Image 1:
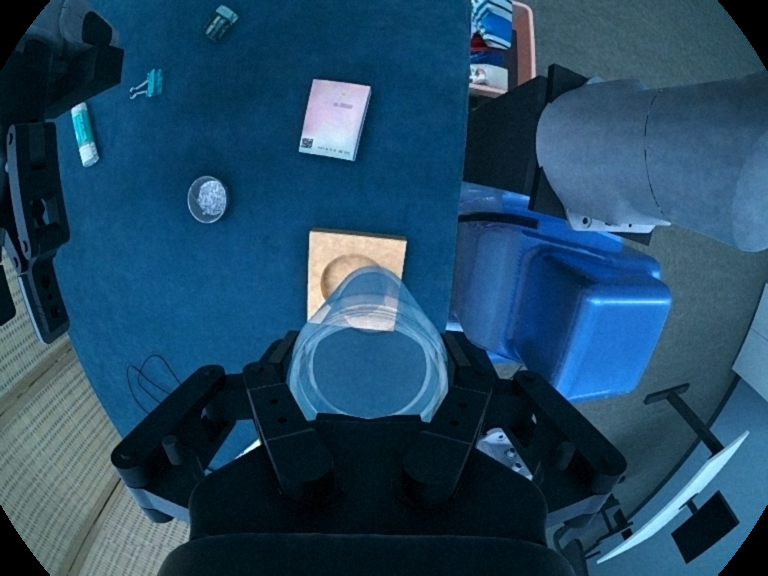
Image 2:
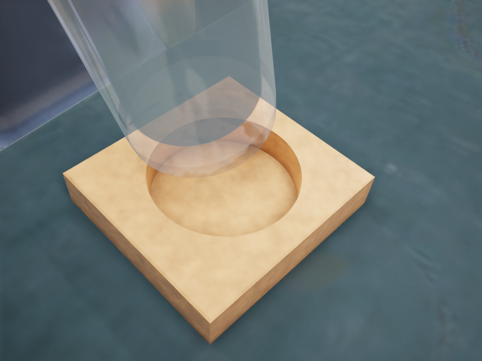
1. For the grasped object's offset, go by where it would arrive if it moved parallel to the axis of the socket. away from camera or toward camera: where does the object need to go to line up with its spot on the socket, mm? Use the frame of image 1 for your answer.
toward camera, 3.2 mm

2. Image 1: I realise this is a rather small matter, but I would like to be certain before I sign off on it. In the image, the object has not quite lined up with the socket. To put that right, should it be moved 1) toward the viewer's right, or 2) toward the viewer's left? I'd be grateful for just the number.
2

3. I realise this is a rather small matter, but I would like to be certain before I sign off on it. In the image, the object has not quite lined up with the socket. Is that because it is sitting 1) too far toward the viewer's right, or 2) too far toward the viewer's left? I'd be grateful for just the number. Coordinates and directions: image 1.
1

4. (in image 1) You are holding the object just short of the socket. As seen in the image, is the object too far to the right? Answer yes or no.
Yes

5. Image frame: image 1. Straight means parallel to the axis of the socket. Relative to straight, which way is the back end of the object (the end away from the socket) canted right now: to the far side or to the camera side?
Camera side
